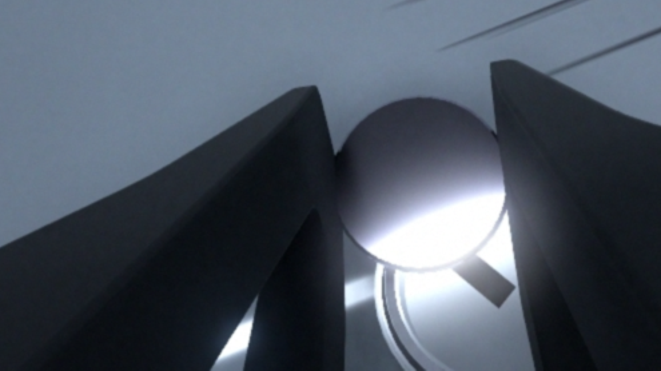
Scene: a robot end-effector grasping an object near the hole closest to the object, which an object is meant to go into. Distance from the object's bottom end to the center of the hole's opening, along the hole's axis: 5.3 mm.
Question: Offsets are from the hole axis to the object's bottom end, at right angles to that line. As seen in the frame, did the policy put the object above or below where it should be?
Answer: Above

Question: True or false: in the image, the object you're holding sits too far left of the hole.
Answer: True

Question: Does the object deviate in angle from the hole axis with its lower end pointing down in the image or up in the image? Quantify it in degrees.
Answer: 0°

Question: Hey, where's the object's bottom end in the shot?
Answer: (421, 186)

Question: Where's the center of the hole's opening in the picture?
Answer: (494, 280)

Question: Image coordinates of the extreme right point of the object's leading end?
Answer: (510, 184)

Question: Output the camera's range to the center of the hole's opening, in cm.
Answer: 10.3 cm

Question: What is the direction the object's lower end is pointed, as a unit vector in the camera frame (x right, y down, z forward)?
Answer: [0.11, 0.28, 0.95]

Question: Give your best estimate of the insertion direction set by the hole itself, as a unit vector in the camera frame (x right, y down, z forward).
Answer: [0.11, 0.28, 0.95]

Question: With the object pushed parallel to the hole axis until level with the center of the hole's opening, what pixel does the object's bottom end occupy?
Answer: (425, 196)

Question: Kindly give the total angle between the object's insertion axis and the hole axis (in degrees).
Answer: 0°
